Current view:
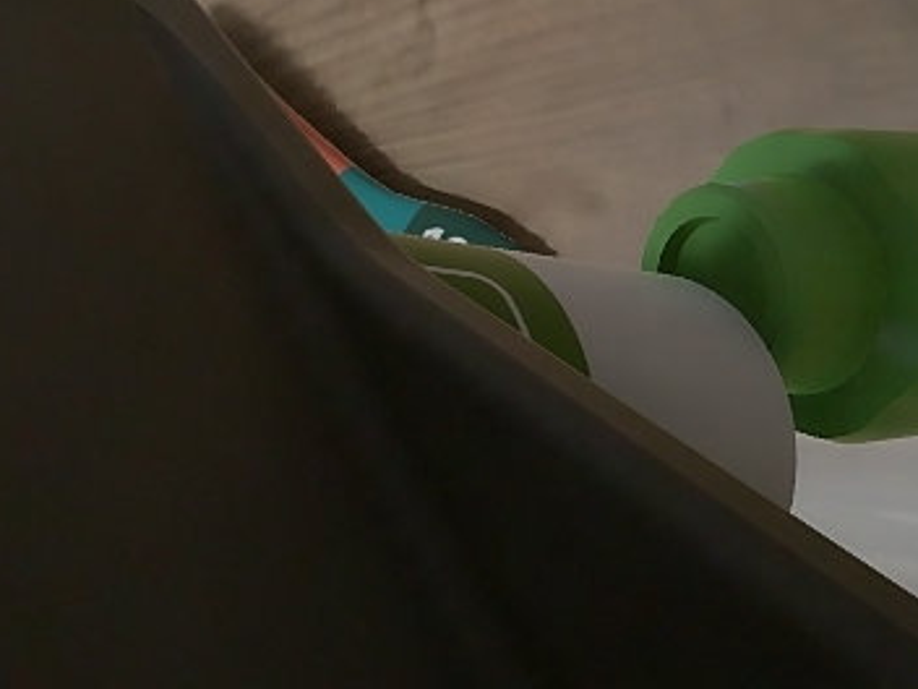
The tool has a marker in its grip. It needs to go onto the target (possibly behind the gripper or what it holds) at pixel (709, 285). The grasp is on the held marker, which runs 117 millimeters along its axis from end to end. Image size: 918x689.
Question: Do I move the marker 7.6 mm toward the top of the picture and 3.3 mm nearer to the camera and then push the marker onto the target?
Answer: Not yet. Swing the marker's rear end 6 degrees toward the bottom of the picture and 4 degrees further from the camera, pivoting on its leading end. Then make that move, and slide it straight on.

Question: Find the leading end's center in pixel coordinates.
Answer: (656, 442)

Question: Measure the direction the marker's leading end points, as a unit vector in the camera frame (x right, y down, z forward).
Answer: [0.82, 0.18, 0.54]

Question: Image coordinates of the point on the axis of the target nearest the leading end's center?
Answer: (683, 286)

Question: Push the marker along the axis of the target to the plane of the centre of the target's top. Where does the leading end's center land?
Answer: (682, 439)
